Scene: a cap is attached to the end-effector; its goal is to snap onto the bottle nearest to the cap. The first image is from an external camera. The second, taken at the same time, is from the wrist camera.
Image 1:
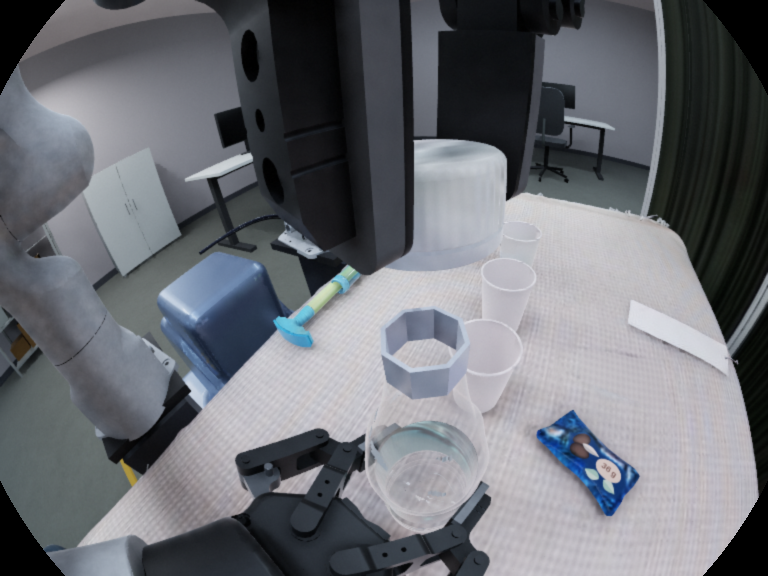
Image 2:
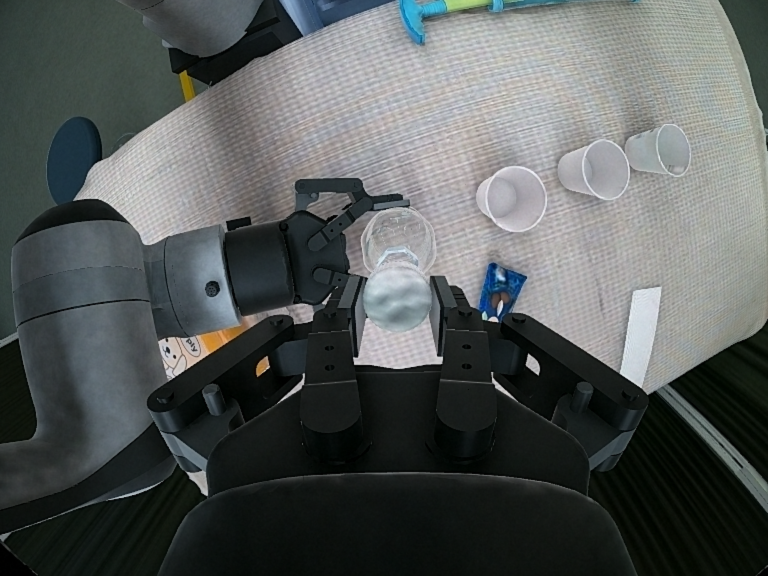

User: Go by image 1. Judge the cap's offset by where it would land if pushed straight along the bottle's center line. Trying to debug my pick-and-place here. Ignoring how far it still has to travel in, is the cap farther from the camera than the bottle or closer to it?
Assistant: Closer

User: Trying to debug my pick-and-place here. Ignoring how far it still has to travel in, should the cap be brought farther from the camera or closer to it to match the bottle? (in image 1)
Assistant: Farther

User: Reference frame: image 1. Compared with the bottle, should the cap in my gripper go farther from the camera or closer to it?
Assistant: It should go farther from the camera.

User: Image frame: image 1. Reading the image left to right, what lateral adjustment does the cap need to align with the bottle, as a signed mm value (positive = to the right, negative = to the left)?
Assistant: -1.9 mm
